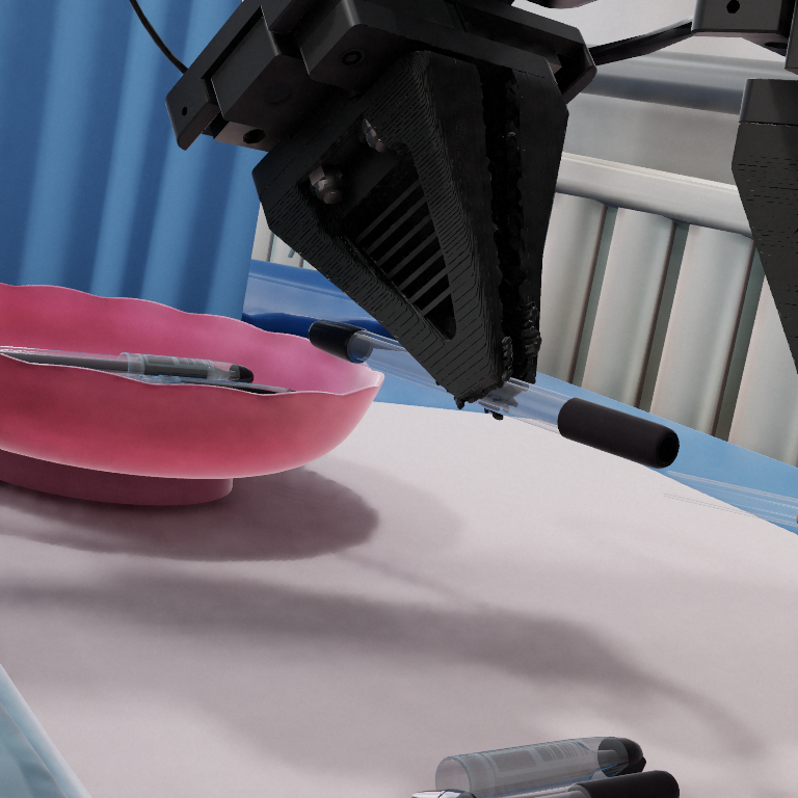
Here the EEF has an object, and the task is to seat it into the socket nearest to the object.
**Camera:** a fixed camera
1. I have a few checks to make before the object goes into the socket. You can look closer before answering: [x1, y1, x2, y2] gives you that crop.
[618, 400, 798, 580]
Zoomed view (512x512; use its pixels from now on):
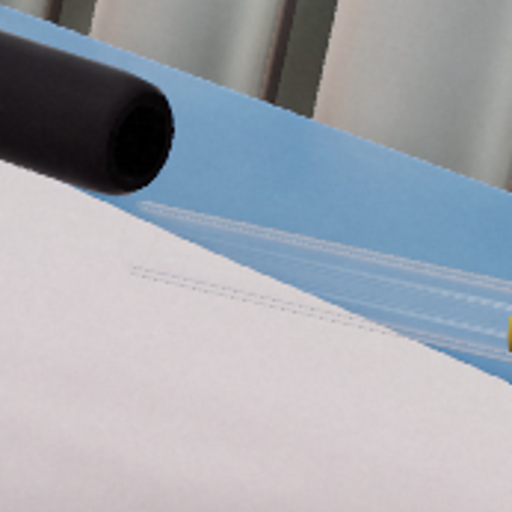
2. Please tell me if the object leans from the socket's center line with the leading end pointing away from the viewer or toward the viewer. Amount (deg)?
Toward, 6°
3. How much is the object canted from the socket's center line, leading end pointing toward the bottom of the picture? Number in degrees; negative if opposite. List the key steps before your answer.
Leading end at [138, 237]
20 mm back along its center line: [380, 292]
If it were straight, that would be at [353, 326]
The difference has a component of 42.1 px toward the top of the picture
At about 13.93 px/mm, that's 42.1 / 13.93 = 3.0 mm
Its back end leans asin(3.0 / 20) = 9° that way, so its leading end points toward the bottom of the picture
So: +9
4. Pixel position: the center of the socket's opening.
[138, 141]
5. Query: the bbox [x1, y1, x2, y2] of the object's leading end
[119, 201, 157, 274]
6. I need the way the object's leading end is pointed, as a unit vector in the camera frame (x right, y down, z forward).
[-0.76, -0.16, 0.63]
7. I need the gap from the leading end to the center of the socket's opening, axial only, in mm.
2.5 mm
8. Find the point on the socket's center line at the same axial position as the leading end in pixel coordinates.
[164, 151]
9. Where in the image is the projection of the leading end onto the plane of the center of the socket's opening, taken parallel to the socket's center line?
[113, 227]
